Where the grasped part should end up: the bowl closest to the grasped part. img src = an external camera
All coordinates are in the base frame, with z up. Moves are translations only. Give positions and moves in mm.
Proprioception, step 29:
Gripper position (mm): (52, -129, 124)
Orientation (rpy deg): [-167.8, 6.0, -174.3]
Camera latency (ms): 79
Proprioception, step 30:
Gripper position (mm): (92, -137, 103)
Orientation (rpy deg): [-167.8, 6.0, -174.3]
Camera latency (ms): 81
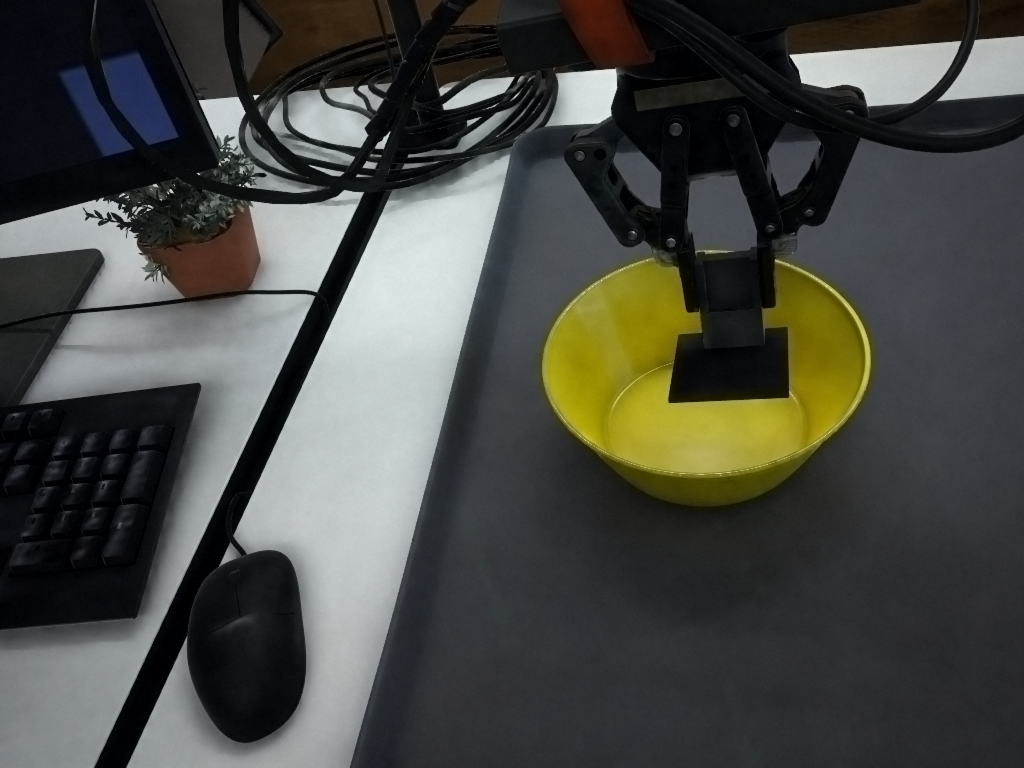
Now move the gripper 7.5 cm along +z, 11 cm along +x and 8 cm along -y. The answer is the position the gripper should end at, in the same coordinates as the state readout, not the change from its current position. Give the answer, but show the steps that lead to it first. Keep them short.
Now at (92, -137, 103)
Move by (110, -80, 75)
x: 92 + 110 = 202
y: -137 - 80 = -217
z: 103 + 75 = 178
Answer: (202, -217, 178)
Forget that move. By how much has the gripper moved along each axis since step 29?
(40, -8, -21)
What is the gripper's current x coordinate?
92
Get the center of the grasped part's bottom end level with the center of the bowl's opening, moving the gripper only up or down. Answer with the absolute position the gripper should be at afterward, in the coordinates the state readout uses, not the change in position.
(92, -137, 91)
